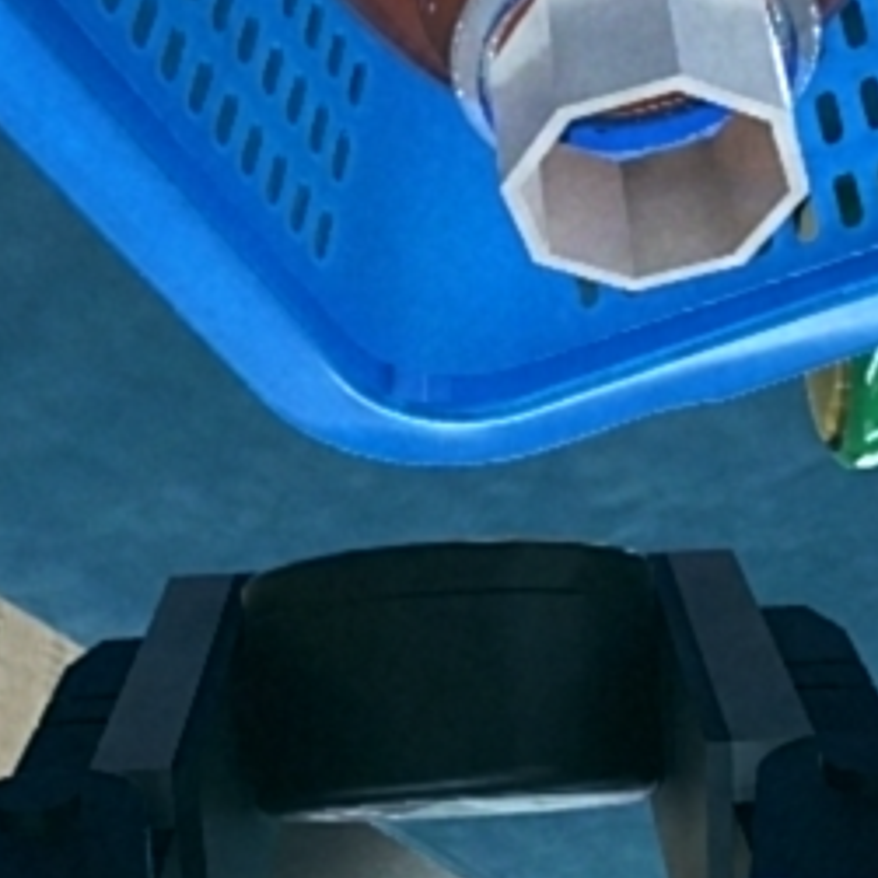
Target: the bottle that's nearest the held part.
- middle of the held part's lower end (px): (447, 576)
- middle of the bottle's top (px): (656, 190)
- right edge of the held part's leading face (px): (653, 562)
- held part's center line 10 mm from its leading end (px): (455, 710)
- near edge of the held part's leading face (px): (426, 539)
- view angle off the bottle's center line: 48°
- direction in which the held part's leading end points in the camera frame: [-0.05, -0.97, 0.24]
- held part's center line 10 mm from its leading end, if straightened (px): (454, 695)
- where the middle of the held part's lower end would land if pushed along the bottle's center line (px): (429, 255)
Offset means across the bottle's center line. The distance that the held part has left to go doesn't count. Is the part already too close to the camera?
No
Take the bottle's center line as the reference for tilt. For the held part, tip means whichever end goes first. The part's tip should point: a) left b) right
a
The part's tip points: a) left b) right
b
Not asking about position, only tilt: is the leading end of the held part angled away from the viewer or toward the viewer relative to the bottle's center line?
toward
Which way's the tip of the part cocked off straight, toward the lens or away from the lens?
Toward
